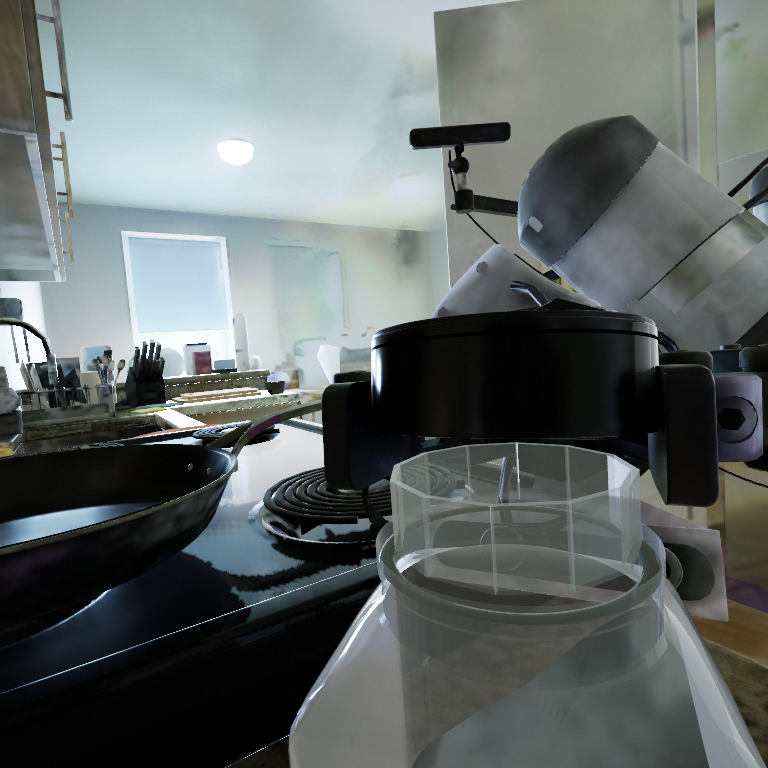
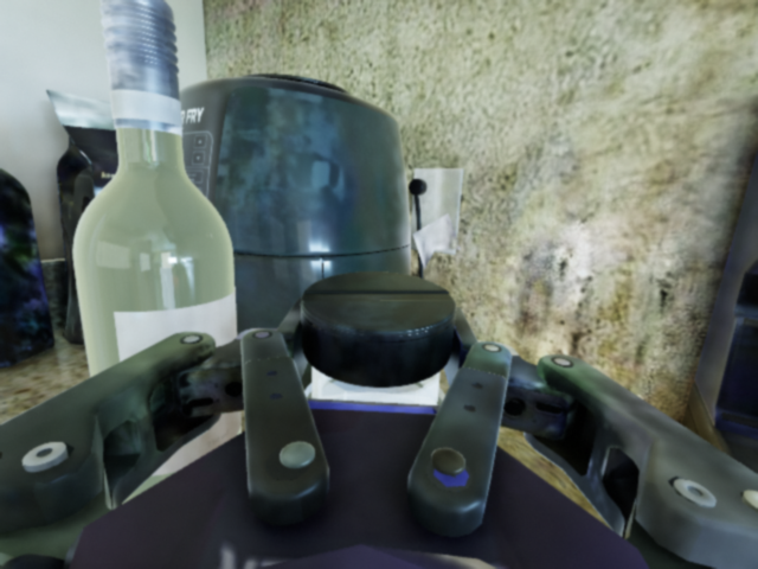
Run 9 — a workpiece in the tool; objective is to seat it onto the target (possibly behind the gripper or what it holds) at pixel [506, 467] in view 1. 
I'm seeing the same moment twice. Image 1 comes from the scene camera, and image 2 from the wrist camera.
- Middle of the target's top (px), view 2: [377, 363]
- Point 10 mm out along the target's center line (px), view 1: [503, 419]
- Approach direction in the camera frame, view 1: [0.07, 0.99, 0.08]
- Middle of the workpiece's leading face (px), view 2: [376, 343]
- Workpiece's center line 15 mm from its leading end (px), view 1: [504, 355]
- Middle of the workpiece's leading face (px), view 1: [506, 428]
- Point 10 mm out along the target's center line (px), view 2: [378, 338]
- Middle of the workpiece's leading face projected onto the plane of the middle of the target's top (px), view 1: [508, 467]

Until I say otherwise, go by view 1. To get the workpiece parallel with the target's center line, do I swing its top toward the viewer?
Yes

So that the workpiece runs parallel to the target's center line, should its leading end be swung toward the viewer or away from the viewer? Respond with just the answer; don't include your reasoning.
Away
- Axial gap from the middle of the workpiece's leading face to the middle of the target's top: 8.2 mm
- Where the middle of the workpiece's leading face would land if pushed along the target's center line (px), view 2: [375, 363]
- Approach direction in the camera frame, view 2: [-0.05, 0.97, 0.23]
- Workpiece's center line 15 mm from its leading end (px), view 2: [378, 306]

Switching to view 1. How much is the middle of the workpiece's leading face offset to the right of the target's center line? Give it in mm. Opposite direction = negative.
0.4

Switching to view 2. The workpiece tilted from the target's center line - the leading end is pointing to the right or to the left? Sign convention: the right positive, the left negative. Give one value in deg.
0.2
